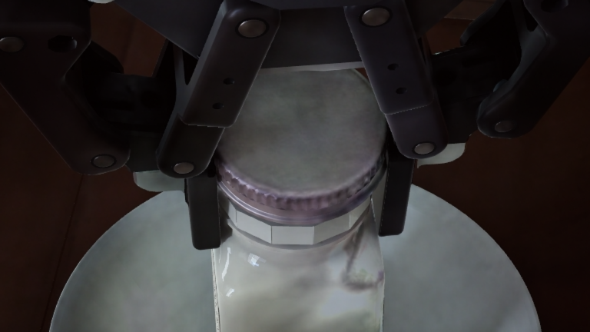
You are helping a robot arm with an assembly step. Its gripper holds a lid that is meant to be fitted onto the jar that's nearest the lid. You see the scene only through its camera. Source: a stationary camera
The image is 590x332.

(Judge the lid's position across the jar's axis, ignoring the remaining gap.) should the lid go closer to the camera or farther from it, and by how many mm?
farther from the camera, 2.1 mm
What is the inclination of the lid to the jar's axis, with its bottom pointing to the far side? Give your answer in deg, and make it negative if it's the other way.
10
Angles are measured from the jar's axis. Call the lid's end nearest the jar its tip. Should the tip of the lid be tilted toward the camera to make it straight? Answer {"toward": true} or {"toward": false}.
{"toward": true}
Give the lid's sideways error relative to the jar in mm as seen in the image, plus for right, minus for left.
+0.9 mm
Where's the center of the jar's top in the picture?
(294, 168)
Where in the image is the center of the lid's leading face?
(297, 146)
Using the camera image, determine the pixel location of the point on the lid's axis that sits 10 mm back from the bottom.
(297, 123)
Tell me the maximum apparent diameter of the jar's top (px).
155 px
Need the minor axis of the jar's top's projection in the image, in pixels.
113 px
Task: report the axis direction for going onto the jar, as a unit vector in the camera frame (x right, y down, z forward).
[0.00, 0.68, 0.73]
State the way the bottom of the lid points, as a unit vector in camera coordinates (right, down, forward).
[0.00, 0.54, 0.84]
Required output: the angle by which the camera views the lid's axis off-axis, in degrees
34°
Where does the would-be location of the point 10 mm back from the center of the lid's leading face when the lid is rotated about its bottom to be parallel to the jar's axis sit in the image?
(297, 117)
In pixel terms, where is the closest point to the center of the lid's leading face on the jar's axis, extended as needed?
(293, 140)
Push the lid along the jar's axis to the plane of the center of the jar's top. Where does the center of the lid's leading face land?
(297, 175)
